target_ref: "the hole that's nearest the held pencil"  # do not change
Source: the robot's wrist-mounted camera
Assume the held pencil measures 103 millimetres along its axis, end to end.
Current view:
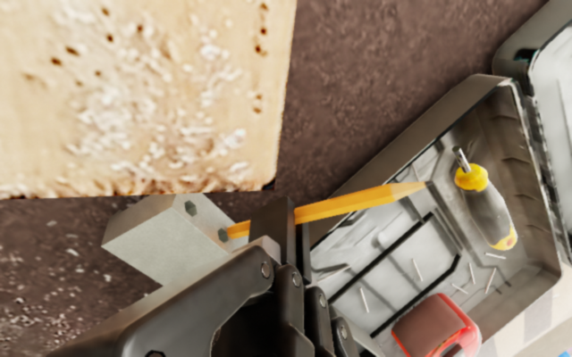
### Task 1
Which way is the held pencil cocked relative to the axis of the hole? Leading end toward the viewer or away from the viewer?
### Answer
away
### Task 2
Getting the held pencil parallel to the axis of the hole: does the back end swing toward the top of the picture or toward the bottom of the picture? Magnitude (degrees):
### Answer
up, 8.8 deg
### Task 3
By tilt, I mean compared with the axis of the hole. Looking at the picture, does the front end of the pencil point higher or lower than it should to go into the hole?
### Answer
higher
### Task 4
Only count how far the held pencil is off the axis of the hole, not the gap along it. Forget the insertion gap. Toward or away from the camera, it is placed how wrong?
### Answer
Too far away from the camera
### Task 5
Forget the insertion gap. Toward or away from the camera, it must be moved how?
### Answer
Toward the camera
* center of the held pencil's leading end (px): (231, 231)
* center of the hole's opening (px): (223, 235)
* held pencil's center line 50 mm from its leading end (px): (311, 212)
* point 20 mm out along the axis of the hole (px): (253, 221)
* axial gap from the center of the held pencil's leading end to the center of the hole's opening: 2.1 mm
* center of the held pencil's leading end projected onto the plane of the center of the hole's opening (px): (228, 233)
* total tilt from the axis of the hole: 14.4 deg
